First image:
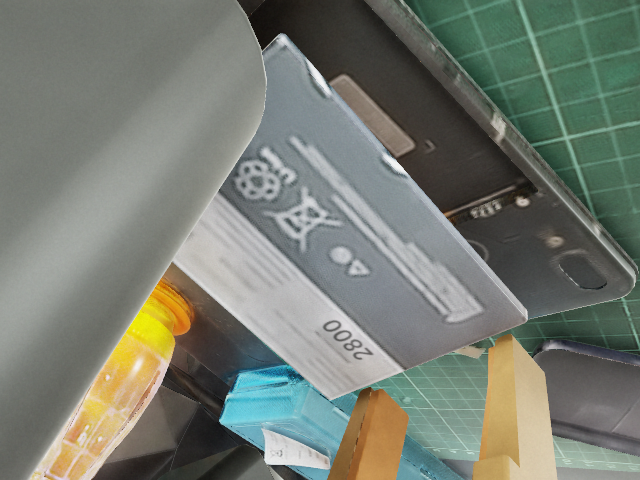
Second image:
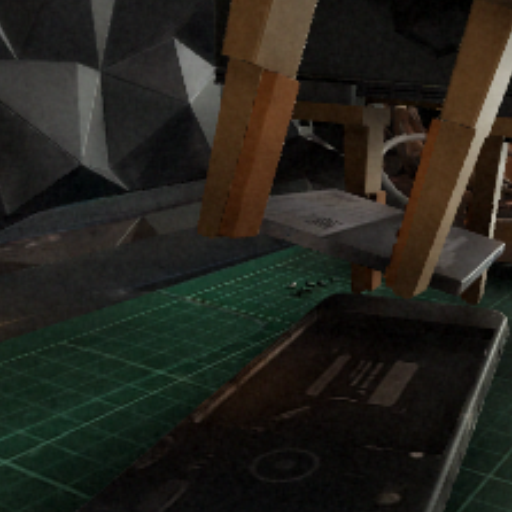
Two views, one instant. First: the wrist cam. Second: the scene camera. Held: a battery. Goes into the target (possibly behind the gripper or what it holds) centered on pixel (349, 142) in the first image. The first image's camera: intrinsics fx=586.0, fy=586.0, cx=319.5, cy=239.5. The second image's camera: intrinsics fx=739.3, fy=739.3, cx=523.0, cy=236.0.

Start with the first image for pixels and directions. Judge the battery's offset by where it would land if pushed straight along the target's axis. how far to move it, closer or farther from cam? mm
farther, 3 mm
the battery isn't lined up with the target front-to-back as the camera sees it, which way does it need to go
back, away from the camera
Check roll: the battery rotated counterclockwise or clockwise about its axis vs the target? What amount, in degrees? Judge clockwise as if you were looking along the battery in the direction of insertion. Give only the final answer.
clockwise, 1°
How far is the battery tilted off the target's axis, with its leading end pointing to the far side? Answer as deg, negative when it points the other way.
14
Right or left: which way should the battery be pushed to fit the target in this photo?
It should be pushed to the left.
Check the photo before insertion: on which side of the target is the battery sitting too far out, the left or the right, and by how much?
The right, 1 mm
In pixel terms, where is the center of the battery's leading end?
[313, 250]
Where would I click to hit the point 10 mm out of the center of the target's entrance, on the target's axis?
[339, 168]
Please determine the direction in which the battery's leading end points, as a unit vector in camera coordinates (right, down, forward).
[0.24, -0.60, 0.76]
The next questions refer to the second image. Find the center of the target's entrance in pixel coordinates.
[367, 367]
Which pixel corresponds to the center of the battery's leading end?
[382, 238]
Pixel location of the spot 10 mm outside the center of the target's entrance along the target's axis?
[368, 334]
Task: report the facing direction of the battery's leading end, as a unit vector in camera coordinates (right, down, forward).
[-0.29, 0.95, 0.13]
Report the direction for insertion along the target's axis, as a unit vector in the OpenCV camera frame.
[-0.08, 0.96, 0.25]
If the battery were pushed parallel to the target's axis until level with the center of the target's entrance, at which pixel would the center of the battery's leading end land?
[378, 367]
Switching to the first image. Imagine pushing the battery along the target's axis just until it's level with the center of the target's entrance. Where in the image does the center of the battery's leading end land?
[355, 135]
